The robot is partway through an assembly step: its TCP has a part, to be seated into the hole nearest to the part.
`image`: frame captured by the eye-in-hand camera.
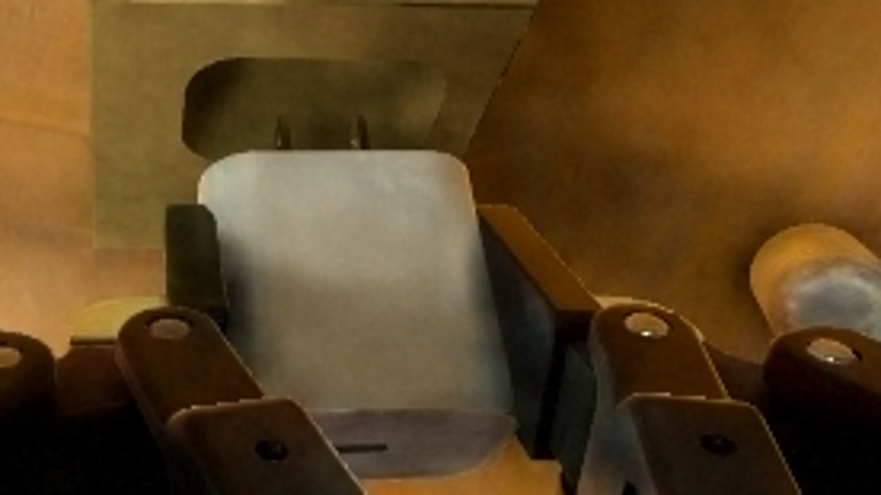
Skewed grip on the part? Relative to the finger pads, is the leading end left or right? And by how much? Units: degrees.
0°

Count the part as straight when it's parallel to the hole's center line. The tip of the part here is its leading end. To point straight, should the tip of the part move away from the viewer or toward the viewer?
toward

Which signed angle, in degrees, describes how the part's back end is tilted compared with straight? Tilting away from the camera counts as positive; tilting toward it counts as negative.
-2°

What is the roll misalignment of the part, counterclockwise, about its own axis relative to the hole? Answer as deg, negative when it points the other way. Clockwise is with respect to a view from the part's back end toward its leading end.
2

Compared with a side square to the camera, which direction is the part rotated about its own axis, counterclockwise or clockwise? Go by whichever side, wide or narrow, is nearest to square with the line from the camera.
Clockwise
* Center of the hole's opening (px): (311, 114)
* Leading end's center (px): (318, 121)
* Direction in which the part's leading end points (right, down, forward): [-0.04, -0.84, 0.54]
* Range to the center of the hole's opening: 18.1 cm
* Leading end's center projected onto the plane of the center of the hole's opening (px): (317, 111)
